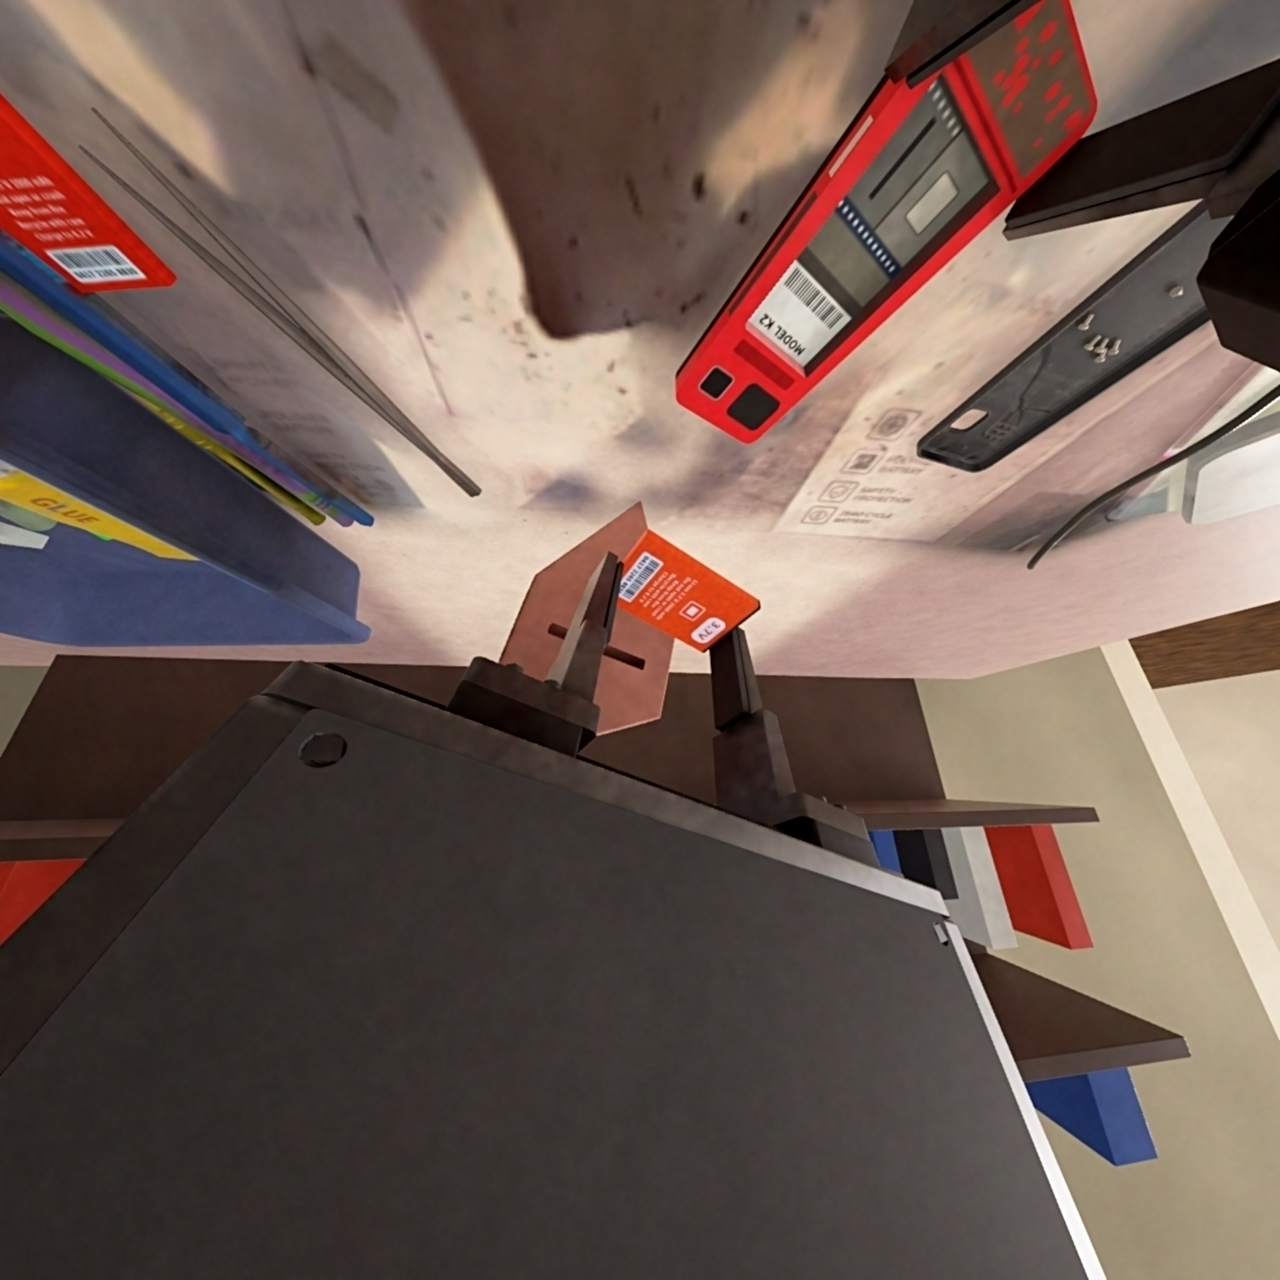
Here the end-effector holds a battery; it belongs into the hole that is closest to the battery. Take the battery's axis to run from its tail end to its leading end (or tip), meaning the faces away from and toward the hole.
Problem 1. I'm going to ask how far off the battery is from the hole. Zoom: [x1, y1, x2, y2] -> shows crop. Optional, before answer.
[480, 530, 710, 760]
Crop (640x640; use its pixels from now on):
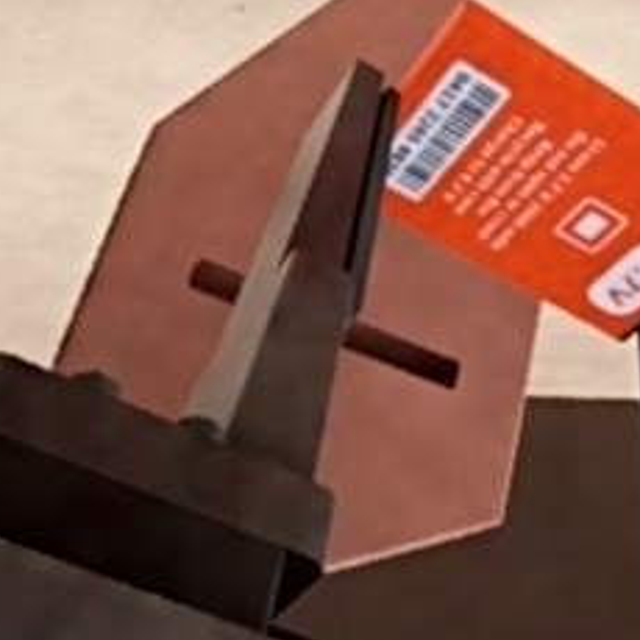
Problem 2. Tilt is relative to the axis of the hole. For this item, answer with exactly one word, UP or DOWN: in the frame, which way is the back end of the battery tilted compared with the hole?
UP
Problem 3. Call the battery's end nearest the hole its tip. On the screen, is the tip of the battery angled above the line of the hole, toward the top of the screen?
No
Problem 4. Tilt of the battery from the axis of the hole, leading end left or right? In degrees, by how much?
left, 7°
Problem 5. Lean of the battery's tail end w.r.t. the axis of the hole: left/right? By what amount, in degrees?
right, 7°
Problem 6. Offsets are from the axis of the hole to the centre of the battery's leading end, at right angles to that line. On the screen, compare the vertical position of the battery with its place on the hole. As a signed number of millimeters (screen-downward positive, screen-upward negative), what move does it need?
-1 mm
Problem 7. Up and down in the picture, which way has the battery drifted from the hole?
Down
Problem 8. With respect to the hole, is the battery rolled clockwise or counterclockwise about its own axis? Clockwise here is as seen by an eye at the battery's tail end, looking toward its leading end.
clockwise
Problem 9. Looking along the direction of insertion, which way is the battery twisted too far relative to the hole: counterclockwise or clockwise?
clockwise
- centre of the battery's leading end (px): (486, 258)
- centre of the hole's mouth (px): (330, 326)
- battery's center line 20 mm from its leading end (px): (568, 177)
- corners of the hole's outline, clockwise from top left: (197, 255), (461, 362), (454, 391), (185, 286)
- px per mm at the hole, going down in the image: 5.3
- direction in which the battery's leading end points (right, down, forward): [-0.53, 0.52, 0.67]
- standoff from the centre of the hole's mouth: 42 mm
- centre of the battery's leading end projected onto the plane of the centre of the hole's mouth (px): (377, 339)
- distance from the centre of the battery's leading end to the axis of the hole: 9 mm
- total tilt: 16°
